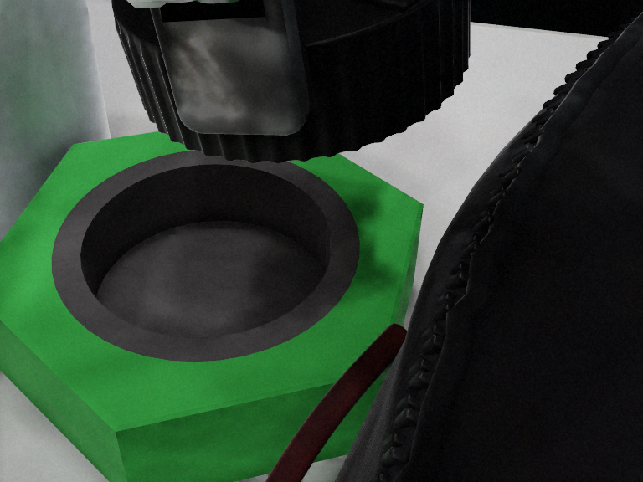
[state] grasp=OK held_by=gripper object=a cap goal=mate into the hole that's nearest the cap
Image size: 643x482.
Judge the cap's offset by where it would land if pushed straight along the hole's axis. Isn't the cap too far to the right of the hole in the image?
Yes

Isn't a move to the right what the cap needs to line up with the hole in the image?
No

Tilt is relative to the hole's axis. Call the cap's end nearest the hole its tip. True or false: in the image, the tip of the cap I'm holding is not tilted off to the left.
True

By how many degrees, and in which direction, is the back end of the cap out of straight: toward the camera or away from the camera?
3°, away from the camera

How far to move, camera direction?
24 mm away from the camera.

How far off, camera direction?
24 mm too close to the camera.
